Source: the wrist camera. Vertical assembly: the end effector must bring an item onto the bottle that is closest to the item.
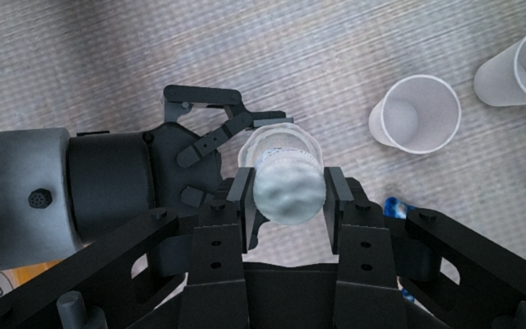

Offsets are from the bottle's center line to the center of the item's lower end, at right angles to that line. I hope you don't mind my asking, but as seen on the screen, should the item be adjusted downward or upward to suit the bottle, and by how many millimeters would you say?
Upward, 2.4 mm

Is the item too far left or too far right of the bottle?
right

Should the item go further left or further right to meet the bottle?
left

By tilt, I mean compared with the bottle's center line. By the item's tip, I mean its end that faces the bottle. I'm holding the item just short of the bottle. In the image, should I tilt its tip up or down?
Down

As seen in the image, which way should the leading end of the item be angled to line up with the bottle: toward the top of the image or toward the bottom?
bottom
